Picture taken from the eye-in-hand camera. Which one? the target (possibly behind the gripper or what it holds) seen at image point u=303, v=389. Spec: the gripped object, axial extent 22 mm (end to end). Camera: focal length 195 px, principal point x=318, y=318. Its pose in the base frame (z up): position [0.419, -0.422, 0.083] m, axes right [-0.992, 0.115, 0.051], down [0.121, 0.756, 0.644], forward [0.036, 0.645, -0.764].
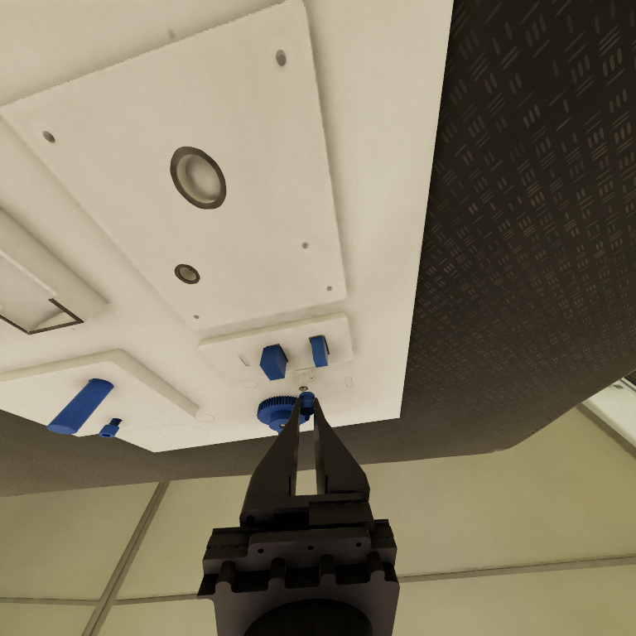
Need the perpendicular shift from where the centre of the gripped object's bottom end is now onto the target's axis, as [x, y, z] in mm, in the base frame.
[2.8, -2.8, 0.0]
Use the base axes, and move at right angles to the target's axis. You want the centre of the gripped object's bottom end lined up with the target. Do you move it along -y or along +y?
-y
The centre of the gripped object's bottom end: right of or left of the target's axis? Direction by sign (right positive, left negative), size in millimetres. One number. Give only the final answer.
+3.2
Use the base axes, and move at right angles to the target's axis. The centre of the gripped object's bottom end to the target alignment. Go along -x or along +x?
+x
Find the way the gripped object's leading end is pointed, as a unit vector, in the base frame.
[0.00, 0.12, -0.99]
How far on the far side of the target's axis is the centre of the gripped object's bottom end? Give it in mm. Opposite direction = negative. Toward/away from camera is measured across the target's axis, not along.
+2.4
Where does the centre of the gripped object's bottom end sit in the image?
x=307, y=396
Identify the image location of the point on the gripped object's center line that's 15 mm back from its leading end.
x=306, y=411
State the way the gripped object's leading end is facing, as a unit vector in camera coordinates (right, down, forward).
[-0.04, -0.54, 0.84]
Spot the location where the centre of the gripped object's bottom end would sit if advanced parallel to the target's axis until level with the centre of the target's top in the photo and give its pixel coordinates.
x=306, y=390
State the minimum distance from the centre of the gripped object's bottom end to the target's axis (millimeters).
4.0
